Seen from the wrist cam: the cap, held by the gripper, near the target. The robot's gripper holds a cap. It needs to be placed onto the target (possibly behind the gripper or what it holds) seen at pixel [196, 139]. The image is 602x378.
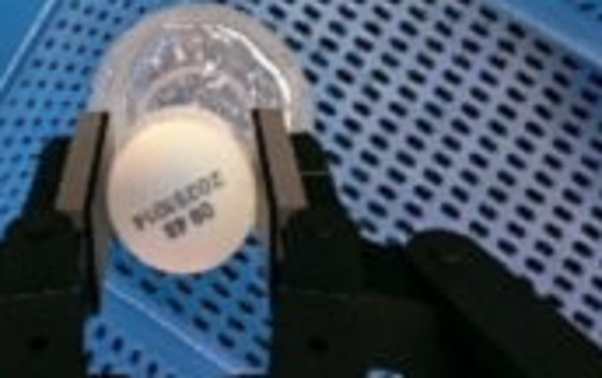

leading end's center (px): (182, 181)
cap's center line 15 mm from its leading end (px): (180, 195)
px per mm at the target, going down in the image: 4.8

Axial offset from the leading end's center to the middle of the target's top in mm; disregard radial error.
Unclear when looking along the axis: probably 0 to 18 mm. A side view would settle it.
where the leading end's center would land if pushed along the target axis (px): (183, 174)
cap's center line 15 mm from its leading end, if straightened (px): (180, 195)

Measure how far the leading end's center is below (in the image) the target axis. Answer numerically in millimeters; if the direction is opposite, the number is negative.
7.4

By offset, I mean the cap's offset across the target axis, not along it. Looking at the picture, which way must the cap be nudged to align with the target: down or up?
Up
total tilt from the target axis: 1°
